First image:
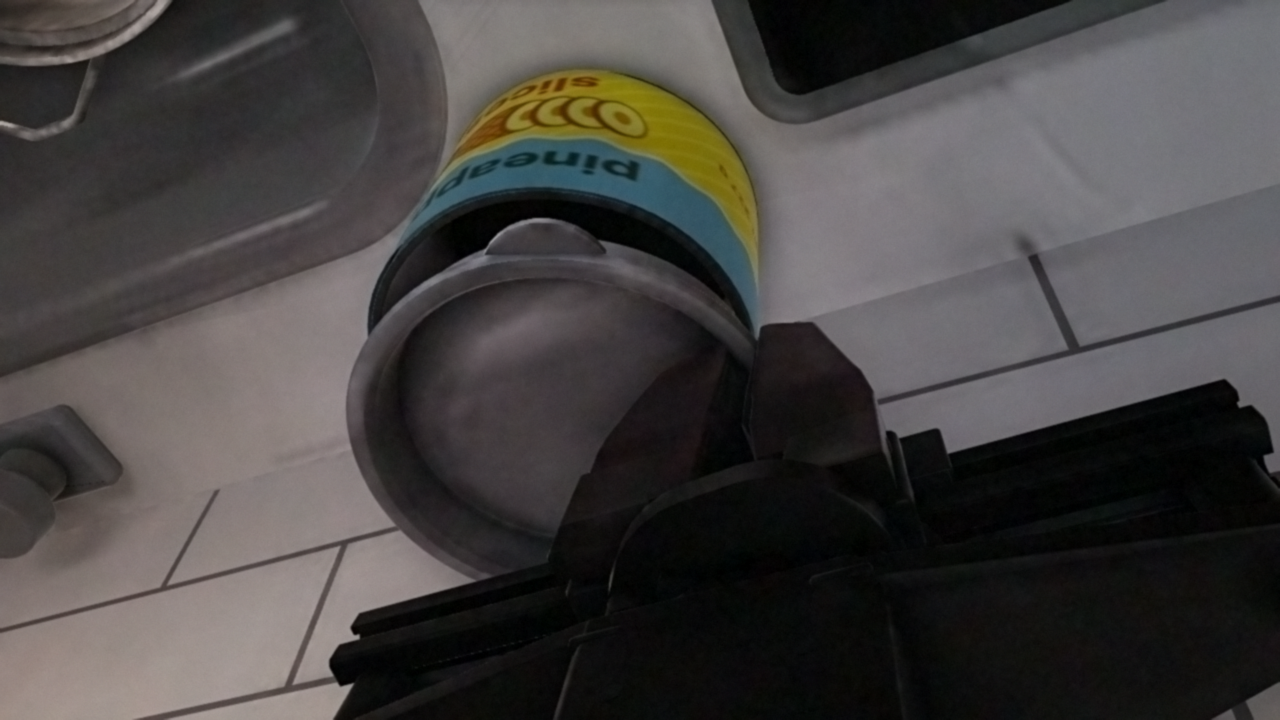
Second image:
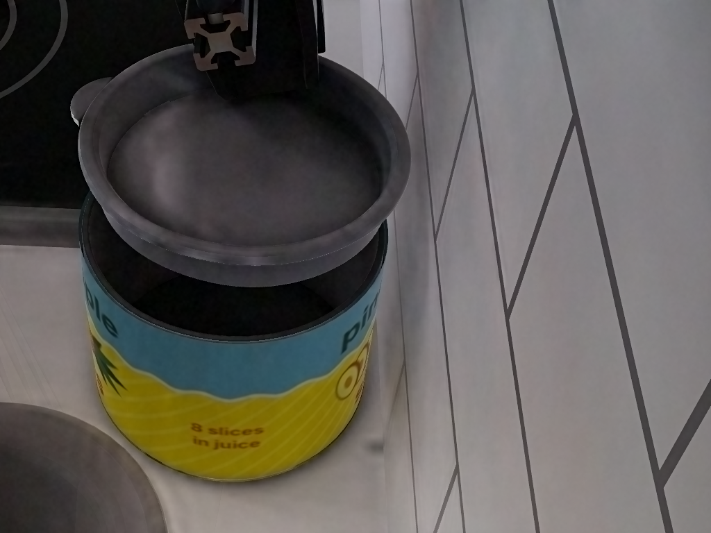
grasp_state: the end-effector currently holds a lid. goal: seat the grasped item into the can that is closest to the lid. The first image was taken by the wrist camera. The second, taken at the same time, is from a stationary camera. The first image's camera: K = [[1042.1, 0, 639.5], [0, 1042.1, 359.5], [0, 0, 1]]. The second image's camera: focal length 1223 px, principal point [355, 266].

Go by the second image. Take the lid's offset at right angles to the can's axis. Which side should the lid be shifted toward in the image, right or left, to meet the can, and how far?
Left, 2 mm

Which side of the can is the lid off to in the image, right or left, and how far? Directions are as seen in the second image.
Right, 2 mm

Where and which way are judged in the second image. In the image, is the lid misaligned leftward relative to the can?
No

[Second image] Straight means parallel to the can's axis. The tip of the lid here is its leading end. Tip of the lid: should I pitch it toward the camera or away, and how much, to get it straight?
Away, 2°

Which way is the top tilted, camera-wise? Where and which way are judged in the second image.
Away from the camera.

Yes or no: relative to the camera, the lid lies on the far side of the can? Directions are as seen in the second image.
Yes
